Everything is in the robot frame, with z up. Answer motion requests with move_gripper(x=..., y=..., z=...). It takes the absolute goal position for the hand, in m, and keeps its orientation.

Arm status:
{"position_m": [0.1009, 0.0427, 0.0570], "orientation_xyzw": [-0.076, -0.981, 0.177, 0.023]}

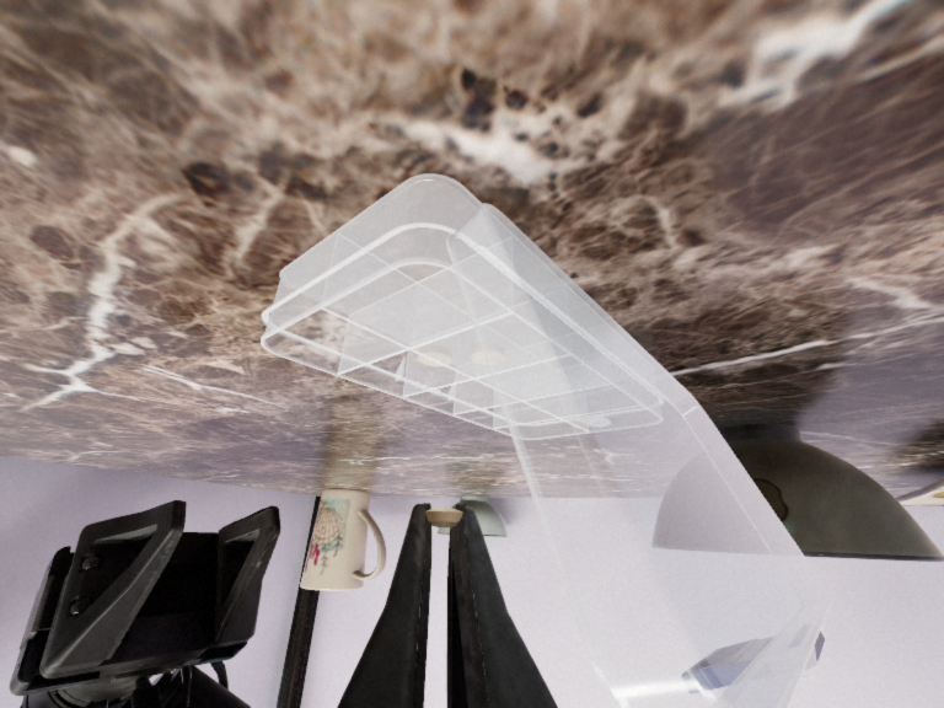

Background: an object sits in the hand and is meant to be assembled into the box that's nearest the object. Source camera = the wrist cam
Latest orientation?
[-0.076, -0.981, 0.177, 0.023]
